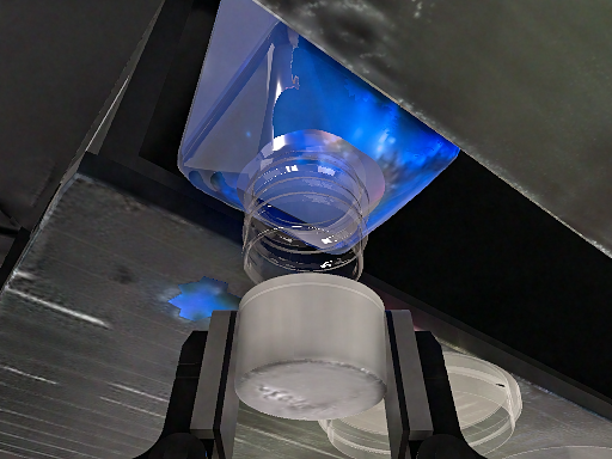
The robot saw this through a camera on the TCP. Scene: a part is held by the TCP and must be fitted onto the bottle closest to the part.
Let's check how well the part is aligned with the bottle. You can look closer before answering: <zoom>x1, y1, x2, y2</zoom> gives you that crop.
<zoom>200, 159, 500, 459</zoom>
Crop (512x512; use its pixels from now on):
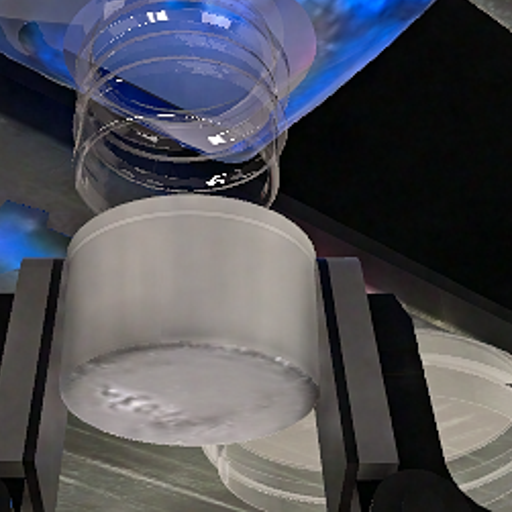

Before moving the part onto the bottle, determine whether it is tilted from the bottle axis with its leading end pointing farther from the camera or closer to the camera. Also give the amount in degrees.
closer, 4°

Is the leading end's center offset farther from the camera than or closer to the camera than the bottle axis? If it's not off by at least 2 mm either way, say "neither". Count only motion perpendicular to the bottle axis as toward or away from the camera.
farther

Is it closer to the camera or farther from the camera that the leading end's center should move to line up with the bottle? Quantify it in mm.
closer, 9.7 mm

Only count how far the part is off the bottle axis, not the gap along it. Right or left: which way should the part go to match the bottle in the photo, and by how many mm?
Left, 3.1 mm

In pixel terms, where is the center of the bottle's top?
(174, 184)

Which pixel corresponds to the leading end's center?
(190, 263)

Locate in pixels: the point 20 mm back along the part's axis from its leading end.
(189, 379)

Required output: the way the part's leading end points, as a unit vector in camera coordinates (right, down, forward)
[0.02, -0.78, 0.63]

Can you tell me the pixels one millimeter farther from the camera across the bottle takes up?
3.9

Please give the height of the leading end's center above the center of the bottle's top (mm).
8.8 mm

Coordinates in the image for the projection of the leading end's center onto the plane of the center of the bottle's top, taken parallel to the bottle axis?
(192, 220)

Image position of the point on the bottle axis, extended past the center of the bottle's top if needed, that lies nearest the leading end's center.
(173, 227)
